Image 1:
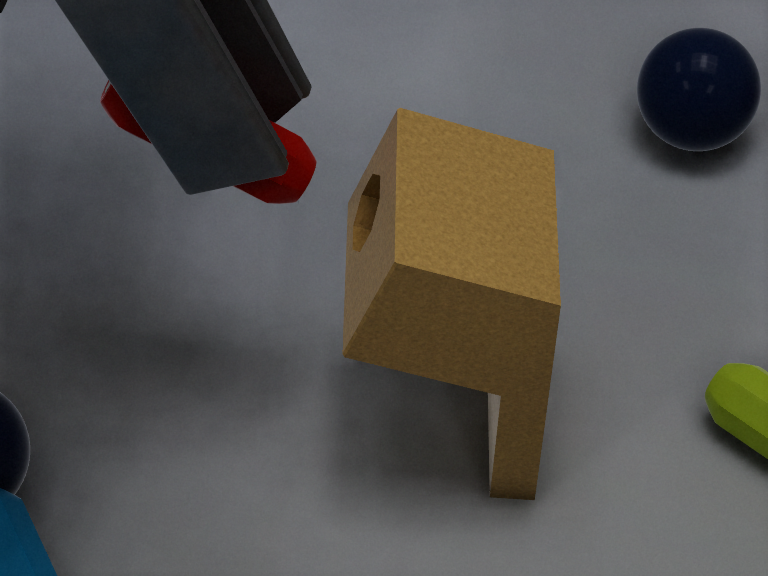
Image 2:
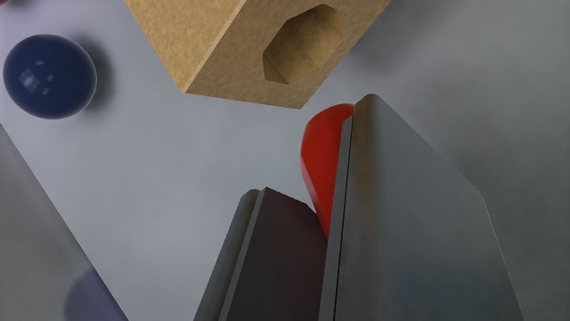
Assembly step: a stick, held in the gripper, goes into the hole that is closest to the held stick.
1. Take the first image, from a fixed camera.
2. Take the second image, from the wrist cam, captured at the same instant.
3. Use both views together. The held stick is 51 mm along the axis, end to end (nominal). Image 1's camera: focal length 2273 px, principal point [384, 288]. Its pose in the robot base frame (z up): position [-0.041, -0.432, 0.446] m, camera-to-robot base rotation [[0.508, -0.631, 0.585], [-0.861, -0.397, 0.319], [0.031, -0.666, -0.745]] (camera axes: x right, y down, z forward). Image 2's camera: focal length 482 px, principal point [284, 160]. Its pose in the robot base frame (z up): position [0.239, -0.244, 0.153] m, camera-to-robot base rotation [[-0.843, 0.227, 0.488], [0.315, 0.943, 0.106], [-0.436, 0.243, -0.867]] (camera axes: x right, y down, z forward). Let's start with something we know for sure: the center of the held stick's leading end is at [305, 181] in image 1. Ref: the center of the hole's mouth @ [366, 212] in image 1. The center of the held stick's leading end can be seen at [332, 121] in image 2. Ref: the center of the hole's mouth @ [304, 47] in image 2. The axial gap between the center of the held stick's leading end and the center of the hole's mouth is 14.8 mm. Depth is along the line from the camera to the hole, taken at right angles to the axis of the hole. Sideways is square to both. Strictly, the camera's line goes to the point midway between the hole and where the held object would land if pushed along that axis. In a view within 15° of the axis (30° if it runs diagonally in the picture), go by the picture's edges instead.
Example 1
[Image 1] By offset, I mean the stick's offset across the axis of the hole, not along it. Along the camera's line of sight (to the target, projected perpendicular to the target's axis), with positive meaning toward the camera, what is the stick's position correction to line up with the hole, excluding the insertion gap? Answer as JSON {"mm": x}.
{"mm": 4.0}
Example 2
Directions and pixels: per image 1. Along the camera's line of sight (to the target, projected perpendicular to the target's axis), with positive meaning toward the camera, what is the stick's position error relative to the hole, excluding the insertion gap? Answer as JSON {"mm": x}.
{"mm": -4.0}
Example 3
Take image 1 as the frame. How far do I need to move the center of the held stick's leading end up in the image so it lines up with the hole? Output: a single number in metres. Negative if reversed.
-0.0033
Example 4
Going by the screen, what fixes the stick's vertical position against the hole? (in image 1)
Bring it lower
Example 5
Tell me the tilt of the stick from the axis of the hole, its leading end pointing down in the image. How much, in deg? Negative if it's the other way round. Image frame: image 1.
12
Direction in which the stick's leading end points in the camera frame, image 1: [0.87, 0.44, 0.23]
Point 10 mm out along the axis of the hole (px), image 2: [333, 82]
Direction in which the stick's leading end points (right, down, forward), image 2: [-0.32, -0.84, 0.44]
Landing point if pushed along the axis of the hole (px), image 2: [290, 67]
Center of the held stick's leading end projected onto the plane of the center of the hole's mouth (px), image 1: [365, 197]
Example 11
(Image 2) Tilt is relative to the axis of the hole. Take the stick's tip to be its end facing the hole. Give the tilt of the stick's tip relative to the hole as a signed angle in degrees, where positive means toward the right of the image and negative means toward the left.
+12°
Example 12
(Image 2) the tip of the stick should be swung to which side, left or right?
left
